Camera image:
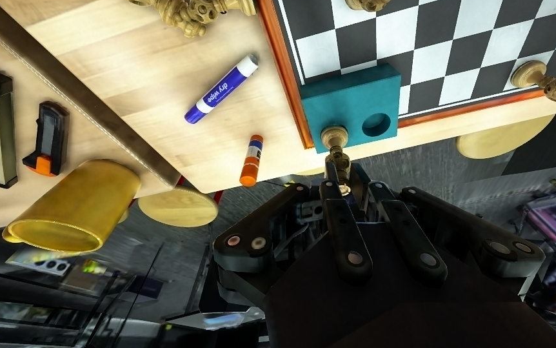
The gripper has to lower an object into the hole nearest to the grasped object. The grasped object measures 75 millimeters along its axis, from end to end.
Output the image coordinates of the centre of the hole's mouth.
(333, 135)
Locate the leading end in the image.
(334, 135)
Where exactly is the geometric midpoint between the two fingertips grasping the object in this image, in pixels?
(341, 172)
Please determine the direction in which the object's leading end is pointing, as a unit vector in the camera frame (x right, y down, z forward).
[0.00, -0.66, 0.75]
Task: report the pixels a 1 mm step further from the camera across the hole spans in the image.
0.7
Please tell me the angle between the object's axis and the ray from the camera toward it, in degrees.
39 degrees
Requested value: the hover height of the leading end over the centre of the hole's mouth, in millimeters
6.9 mm
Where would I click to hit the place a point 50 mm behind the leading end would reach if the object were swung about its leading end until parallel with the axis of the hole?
(342, 168)
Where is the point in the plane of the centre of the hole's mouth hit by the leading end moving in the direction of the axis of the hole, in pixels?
(333, 132)
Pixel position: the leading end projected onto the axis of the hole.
(334, 138)
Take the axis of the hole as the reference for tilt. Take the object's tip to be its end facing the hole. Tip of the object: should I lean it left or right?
Left.
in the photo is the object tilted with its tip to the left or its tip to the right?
right
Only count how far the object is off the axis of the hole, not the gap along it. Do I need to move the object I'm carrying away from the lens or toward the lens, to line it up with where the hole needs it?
I need to move it away from the lens.
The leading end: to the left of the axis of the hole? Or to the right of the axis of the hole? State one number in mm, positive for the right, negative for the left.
-0.1
